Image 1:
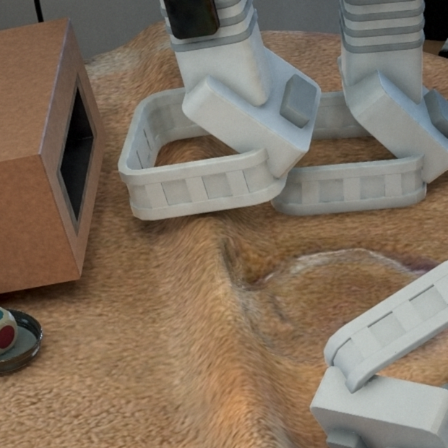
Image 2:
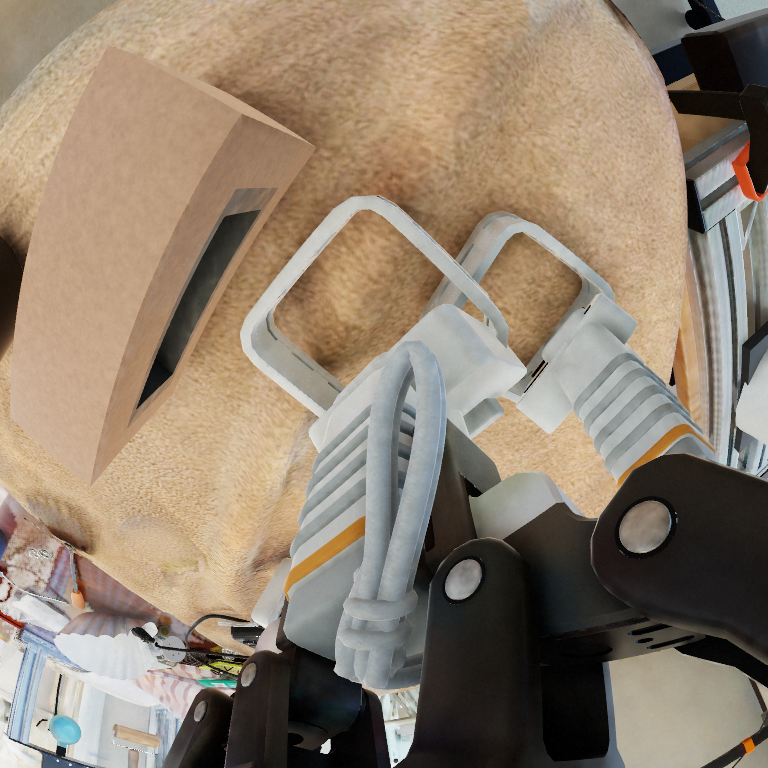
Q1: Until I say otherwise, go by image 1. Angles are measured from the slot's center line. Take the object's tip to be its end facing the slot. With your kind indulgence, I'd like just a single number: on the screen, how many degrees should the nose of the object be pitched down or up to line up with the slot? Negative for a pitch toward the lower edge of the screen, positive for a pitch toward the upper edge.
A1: -1.7°
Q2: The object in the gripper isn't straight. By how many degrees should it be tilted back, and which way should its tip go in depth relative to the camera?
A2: 4.9°, tip toward the camera
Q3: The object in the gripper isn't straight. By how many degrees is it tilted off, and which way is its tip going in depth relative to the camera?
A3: 4.9°, tip away from the camera
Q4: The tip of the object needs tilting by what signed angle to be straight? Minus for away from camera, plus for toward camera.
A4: +4.9°
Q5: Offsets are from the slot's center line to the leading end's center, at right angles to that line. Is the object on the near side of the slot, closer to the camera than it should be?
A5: No
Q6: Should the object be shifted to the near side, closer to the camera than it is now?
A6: Yes
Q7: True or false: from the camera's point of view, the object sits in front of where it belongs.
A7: False
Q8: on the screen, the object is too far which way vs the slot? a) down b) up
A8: a
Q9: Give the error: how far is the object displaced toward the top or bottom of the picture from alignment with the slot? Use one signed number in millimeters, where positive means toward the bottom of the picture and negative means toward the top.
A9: +8 mm
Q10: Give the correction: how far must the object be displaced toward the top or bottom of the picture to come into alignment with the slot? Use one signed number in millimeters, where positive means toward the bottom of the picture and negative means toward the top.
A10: -8 mm
